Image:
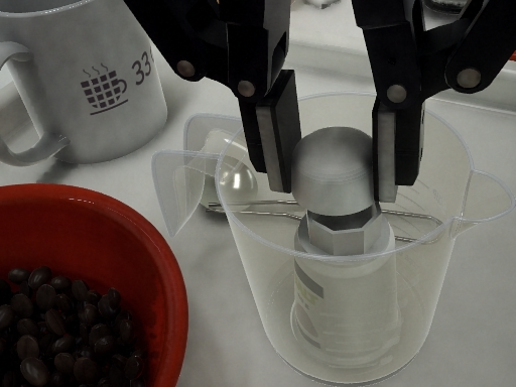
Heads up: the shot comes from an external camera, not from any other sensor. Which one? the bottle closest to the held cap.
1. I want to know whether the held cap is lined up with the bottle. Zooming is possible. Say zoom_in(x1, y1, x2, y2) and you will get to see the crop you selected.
zoom_in(270, 100, 410, 240)
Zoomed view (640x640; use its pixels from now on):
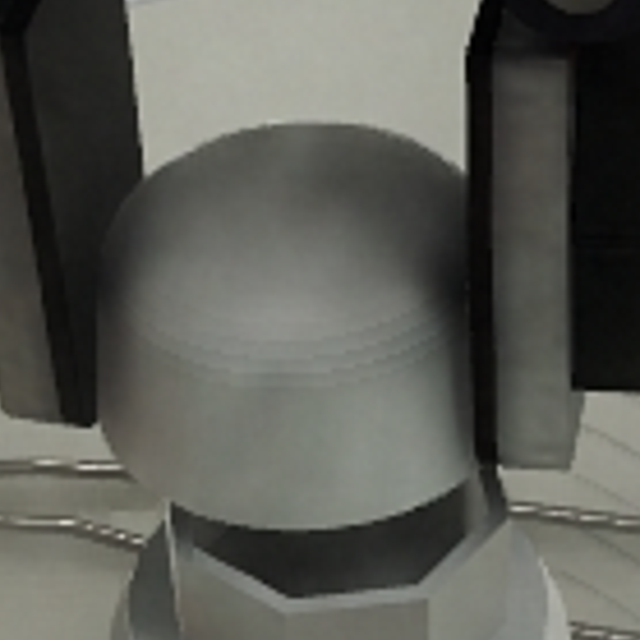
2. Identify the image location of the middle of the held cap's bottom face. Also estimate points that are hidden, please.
(307, 382)
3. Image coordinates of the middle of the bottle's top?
(332, 487)
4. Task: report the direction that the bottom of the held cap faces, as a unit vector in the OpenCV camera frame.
[0.15, 0.75, 0.65]
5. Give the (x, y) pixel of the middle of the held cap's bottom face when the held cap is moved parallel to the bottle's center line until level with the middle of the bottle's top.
(309, 421)
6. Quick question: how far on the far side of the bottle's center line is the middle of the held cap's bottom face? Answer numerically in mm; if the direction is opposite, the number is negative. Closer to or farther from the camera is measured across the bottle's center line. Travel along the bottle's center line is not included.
7.3
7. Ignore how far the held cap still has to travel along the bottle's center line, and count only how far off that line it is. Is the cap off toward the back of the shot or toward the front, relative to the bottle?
Toward the back
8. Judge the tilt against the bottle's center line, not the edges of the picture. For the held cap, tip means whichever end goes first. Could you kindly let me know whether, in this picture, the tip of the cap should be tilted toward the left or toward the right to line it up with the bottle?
The tip should be tilted toward the left.
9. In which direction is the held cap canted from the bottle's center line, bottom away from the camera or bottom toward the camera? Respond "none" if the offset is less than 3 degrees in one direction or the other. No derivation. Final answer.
none
